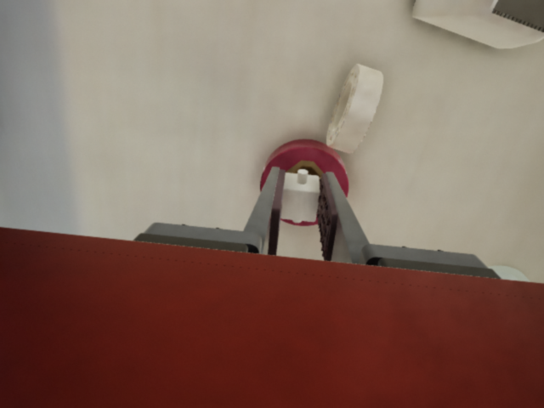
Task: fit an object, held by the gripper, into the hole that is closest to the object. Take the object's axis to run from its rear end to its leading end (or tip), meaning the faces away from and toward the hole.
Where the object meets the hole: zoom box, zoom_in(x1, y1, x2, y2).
zoom_in(190, 90, 360, 260)
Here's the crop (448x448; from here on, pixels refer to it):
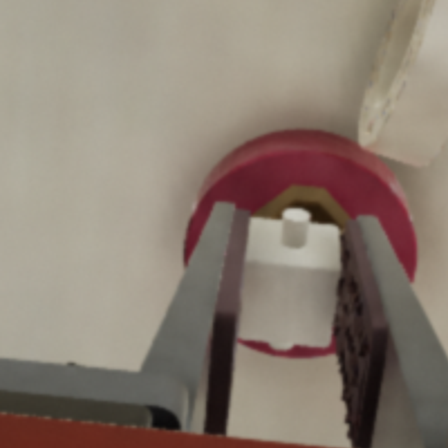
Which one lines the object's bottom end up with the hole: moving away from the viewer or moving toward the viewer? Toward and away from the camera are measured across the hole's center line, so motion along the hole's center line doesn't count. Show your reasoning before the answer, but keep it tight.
Leading end at (289, 258), hole at (299, 261)
Gap along the axis ≈ 25.5 mm
Pushed straight in, it lands at (291, 205)
Its miss has a component of 55.8 px toward the viewer
Scale that way ≈ 4.12 px/mm
Offset = 55.8 / 4.12 = 13.5 mm
=> Away
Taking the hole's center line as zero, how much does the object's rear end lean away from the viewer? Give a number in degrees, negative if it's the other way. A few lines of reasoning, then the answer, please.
Leading end at (289, 258)
10 mm back along its center line: (288, 285)
If it were straight, that would be at (288, 282)
The difference has a component of 2.9 px away from the viewer
At about 4.79 px/mm, that's 2.9 / 4.79 = 0.6 mm
Its rear end leans asin(0.6 / 10) = 3° that way, so its leading end points toward the viewer
=> 3
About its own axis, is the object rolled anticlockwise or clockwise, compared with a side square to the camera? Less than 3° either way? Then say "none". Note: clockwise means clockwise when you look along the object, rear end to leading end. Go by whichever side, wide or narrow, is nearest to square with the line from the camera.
Clockwise
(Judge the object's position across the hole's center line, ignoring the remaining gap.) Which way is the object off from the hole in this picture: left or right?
left
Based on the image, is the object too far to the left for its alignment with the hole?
Yes
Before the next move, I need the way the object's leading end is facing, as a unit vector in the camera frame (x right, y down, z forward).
[0.09, -0.54, 0.84]
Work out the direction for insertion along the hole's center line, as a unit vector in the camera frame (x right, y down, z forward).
[0.09, -0.49, 0.87]
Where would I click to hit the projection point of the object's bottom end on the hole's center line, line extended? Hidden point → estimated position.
(298, 319)
